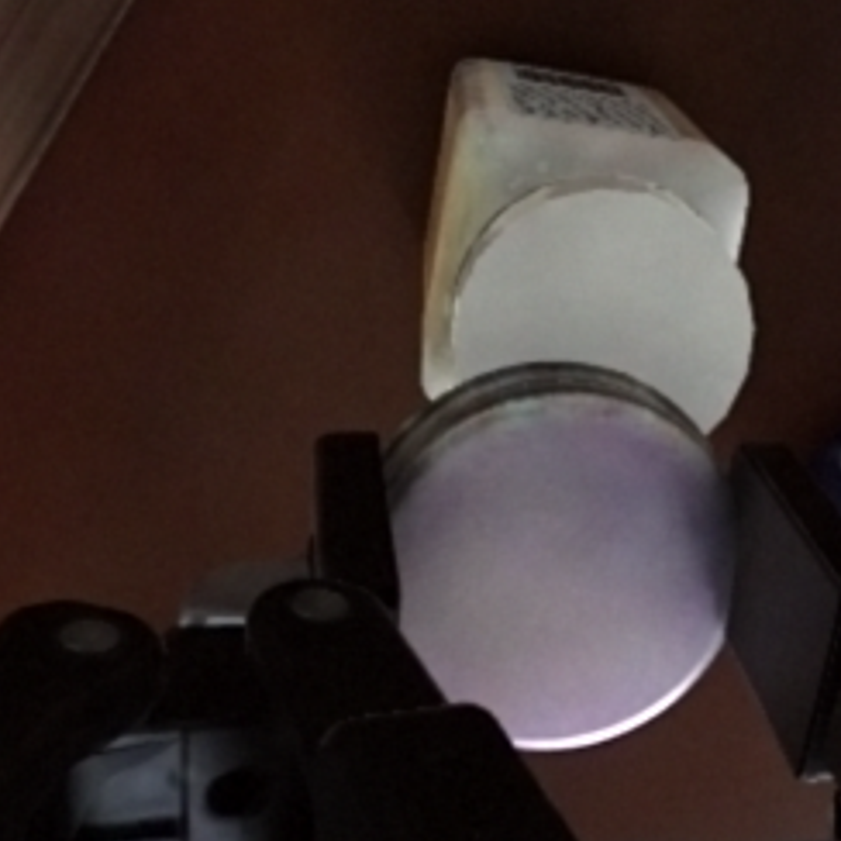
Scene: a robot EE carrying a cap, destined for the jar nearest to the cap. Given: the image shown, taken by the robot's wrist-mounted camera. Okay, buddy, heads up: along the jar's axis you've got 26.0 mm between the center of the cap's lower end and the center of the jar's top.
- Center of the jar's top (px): (604,338)
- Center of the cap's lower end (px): (543,545)
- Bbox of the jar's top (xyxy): [452, 188, 753, 480]
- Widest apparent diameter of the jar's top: 302 px
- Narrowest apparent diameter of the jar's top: 284 px
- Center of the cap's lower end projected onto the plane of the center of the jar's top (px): (529,461)

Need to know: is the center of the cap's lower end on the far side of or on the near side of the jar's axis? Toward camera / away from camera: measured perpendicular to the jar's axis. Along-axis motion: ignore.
Far side

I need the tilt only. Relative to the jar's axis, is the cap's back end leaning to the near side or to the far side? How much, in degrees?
1 deg to the near side

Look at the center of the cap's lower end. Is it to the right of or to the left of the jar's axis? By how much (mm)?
13.4 mm left

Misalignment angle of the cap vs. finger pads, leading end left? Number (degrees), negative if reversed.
0

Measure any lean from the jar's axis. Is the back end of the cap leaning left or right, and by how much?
Right, 6°

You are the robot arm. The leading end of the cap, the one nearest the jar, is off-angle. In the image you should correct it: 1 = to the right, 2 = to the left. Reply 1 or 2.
1
